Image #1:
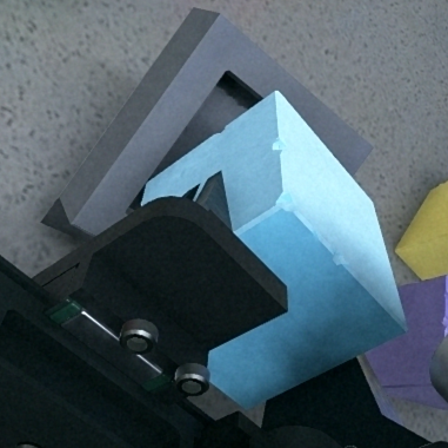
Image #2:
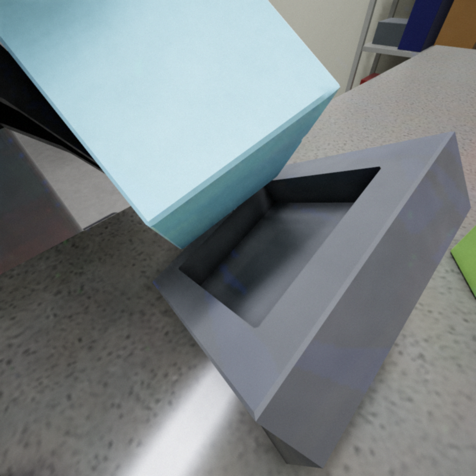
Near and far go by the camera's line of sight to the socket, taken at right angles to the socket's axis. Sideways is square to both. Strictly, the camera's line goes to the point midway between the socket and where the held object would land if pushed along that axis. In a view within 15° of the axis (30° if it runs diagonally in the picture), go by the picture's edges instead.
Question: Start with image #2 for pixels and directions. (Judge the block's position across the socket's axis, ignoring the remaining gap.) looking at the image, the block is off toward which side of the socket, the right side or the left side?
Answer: the right side
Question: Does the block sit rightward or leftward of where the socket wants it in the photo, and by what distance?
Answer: Rightward, 1.5 mm
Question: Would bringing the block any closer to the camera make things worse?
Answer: Yes
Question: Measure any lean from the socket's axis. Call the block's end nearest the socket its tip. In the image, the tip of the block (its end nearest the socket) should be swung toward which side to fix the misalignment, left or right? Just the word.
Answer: left
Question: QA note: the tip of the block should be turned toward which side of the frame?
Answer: Left
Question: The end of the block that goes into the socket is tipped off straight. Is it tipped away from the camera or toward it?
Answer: toward
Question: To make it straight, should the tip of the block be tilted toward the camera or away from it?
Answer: The tip should be tilted 27° away from the camera.
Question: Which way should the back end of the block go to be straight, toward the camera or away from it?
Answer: Toward the camera, by 27°.
